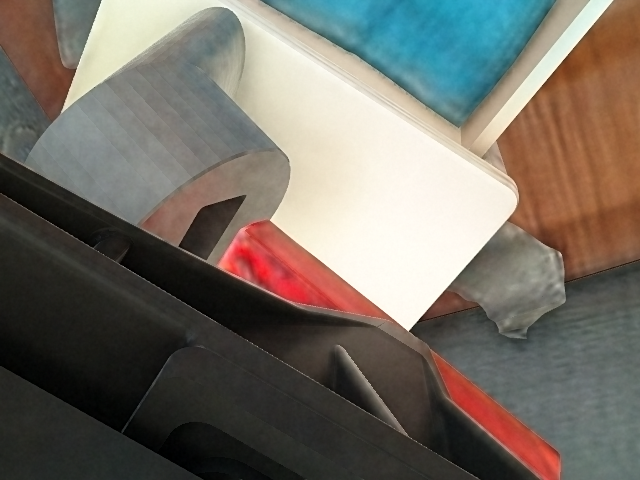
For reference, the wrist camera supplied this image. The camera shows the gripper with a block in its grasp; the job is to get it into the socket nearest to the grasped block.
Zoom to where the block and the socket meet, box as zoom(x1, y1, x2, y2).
zoom(110, 100, 350, 340)
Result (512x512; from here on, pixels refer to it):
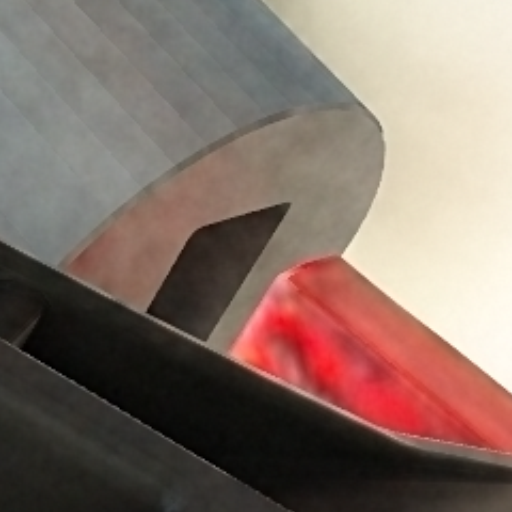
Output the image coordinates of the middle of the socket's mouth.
(194, 300)
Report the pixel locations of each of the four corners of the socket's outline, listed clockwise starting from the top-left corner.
(193, 228), (295, 199), (194, 360), (94, 399)
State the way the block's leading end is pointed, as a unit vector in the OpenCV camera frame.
[-0.77, -0.61, 0.17]
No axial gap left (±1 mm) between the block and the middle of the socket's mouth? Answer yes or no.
no
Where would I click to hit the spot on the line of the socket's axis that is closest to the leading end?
(247, 360)
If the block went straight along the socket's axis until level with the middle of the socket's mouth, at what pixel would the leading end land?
(191, 292)
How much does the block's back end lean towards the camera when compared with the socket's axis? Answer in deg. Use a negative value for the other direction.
-4
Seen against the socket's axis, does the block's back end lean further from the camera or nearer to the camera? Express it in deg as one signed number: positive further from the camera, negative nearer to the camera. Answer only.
4
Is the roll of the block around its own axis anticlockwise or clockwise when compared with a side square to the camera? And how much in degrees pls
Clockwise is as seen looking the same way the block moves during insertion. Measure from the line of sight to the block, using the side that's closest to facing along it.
anticlockwise, 27°
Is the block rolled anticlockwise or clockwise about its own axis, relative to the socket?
clockwise
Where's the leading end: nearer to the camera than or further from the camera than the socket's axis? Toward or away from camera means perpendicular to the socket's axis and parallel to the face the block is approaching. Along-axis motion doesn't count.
nearer
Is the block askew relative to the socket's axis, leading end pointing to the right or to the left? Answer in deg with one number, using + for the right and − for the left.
-8
